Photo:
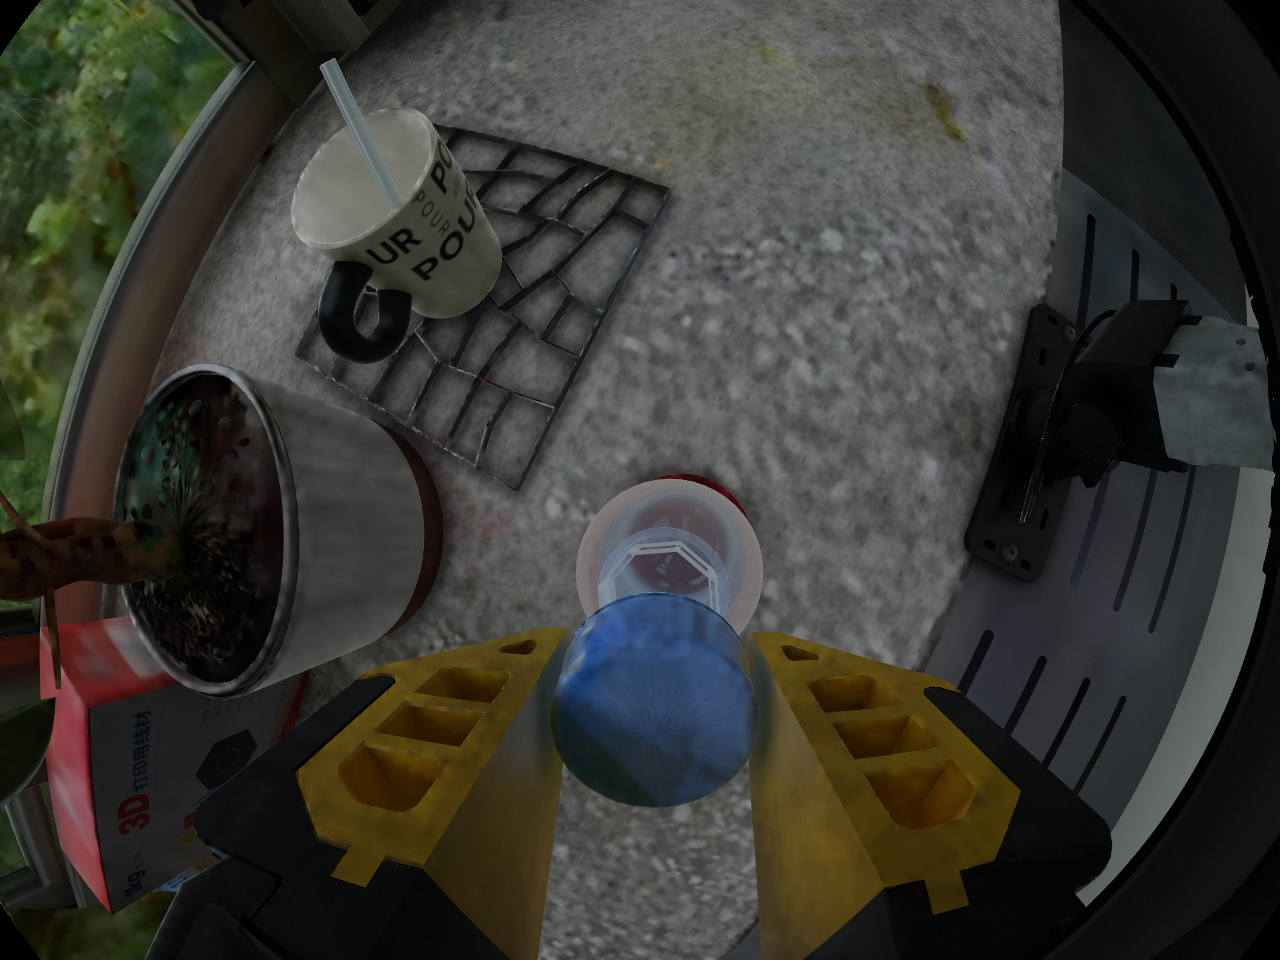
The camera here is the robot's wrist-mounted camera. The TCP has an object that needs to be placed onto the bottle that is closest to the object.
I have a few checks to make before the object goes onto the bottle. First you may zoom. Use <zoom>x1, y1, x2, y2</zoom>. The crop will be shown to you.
<zoom>470, 440, 800, 770</zoom>
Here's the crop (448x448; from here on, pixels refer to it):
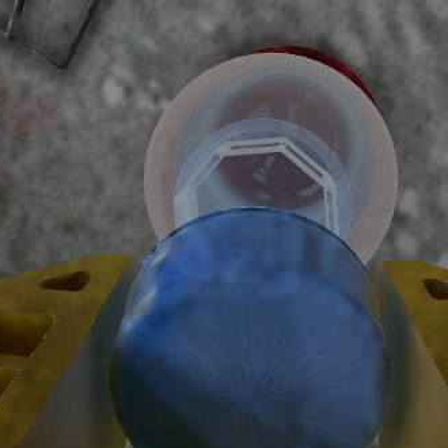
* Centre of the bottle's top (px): (256, 226)
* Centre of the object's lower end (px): (252, 320)
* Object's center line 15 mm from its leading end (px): (250, 380)
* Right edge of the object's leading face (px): (376, 317)
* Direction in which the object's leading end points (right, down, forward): [0.04, -0.10, 0.99]
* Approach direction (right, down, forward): [0.09, 0.07, 0.99]
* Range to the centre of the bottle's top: 11.0 cm
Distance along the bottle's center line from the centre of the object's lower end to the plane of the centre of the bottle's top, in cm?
Unclear when looking along the axis: probably 1.20 to 2.40 cm. A look from the side would help.
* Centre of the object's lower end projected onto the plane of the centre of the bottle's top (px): (259, 286)
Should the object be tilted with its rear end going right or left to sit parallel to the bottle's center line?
Left
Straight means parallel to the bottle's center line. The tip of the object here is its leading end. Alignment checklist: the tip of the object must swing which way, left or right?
right
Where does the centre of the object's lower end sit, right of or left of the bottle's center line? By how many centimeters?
Right, 0.06 cm
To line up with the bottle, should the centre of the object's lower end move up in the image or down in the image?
Up
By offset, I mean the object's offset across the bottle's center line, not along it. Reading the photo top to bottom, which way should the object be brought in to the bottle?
Toward the top
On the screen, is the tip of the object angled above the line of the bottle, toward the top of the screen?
Yes
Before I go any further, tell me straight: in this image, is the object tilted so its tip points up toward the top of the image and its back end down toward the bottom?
Yes
